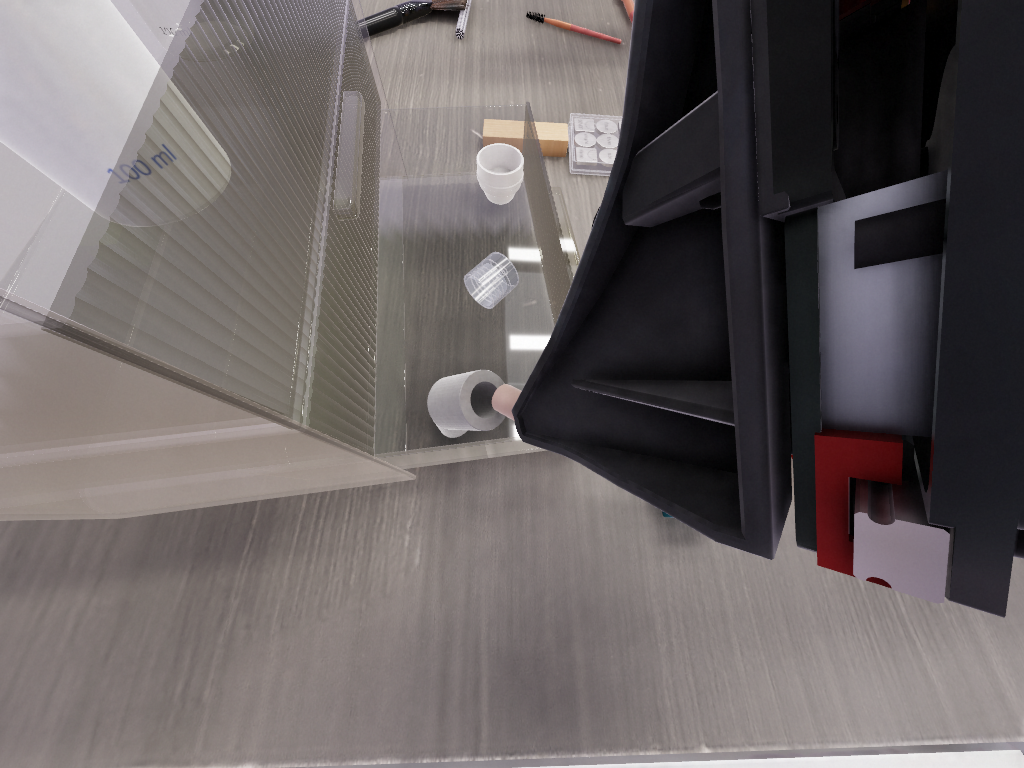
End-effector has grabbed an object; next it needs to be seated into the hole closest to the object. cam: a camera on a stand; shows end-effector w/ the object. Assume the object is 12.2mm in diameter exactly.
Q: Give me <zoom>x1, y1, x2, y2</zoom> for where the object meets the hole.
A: <zoom>450, 340, 550, 440</zoom>
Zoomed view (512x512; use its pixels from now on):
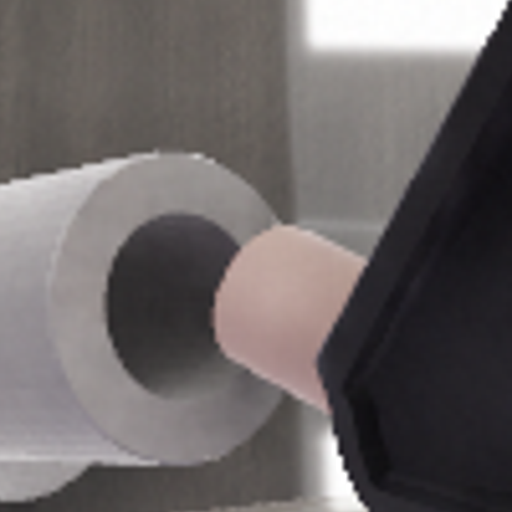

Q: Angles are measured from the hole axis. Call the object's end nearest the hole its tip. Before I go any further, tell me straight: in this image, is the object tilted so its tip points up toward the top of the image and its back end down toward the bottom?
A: Yes

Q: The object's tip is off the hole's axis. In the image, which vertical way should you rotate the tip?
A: Down

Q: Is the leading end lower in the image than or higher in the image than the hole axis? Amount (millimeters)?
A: higher, 0.4 mm

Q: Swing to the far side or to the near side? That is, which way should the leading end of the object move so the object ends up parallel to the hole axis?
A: far side

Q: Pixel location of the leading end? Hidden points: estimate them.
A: (269, 294)

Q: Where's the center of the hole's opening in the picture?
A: (184, 306)

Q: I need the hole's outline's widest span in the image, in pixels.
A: 191 px

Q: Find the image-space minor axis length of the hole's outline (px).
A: 154 px

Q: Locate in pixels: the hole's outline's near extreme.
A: (104, 314)

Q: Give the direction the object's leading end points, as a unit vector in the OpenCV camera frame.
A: [-0.70, -0.33, 0.63]

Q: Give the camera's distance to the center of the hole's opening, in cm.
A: 14.8 cm

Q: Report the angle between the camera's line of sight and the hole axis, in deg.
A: 36 degrees

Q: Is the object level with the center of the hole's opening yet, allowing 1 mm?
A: no

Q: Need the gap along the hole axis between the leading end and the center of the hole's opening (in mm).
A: 12.9 mm

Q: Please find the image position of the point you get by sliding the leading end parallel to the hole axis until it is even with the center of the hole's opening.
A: (177, 303)

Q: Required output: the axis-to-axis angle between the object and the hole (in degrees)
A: 25 degrees
